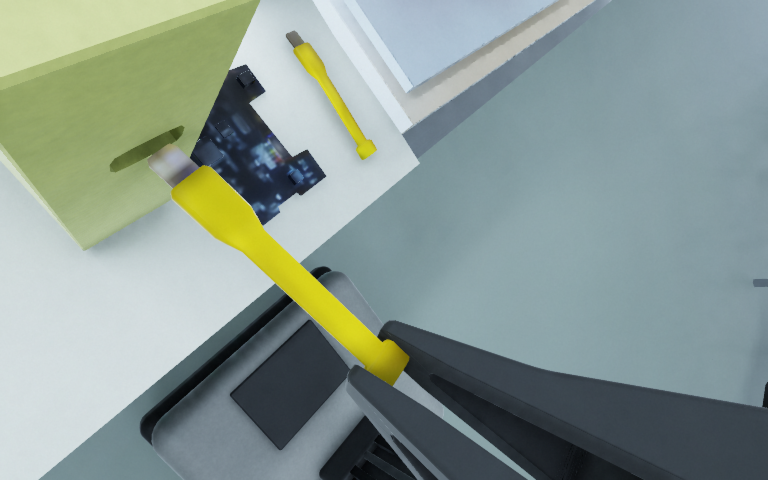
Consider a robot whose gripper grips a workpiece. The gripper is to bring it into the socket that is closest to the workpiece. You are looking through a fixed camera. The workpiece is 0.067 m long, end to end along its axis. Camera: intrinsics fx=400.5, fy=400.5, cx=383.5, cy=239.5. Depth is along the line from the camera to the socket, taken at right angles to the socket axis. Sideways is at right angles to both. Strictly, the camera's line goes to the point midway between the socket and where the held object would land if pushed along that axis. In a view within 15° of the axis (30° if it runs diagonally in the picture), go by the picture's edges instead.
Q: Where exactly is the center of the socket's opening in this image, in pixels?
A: (148, 148)

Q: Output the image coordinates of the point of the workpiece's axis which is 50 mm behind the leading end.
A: (343, 325)

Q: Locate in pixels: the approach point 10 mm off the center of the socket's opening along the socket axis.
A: (182, 191)

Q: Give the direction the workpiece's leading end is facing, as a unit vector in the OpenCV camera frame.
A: [-0.68, -0.70, -0.21]

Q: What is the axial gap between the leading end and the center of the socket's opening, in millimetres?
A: 2 mm

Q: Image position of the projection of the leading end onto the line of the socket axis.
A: (155, 158)

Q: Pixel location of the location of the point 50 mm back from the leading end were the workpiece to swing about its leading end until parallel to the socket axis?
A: (315, 347)

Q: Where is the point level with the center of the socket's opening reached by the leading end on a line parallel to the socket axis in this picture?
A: (150, 142)

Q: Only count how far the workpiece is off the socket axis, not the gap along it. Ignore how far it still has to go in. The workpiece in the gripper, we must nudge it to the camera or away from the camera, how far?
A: Away from the camera, 3 mm.

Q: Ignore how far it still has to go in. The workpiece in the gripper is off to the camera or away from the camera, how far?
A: To the camera, 3 mm.

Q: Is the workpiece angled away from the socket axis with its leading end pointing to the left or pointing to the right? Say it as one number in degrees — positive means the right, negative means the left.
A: -8.4

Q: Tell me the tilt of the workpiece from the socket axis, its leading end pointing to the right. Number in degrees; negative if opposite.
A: -8.4

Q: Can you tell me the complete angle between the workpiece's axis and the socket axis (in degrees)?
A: 9.2°
